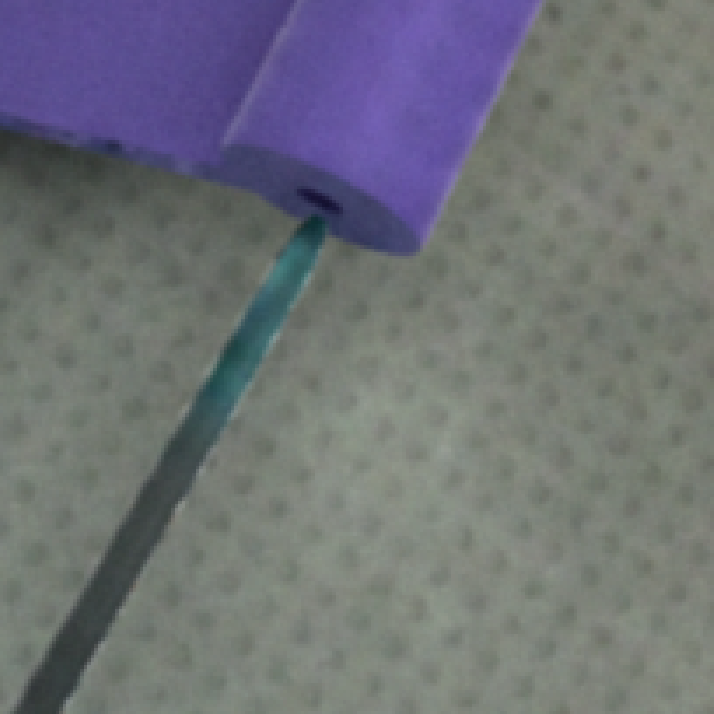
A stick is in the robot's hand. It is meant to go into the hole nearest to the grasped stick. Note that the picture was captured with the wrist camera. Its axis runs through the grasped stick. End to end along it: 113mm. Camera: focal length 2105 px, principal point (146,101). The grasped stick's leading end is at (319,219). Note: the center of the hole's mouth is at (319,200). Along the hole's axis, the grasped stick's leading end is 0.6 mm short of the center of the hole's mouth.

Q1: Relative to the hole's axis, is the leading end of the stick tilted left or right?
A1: Right
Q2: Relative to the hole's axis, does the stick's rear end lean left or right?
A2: Left
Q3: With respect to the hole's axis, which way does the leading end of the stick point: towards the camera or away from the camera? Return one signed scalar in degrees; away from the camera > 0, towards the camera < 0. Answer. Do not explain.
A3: 5
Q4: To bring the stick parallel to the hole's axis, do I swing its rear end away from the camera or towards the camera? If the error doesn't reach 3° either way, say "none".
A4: Away
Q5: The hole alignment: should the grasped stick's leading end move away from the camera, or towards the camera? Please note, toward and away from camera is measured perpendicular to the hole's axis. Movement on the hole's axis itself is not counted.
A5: Towards
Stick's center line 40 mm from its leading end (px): (88,621)
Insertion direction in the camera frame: [0.46, -0.85, 0.26]
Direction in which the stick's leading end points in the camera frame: [0.50, -0.80, 0.33]
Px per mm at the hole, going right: 11.6
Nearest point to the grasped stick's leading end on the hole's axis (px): (316,206)
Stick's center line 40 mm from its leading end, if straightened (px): (110,636)
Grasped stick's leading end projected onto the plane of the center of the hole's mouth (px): (322,213)
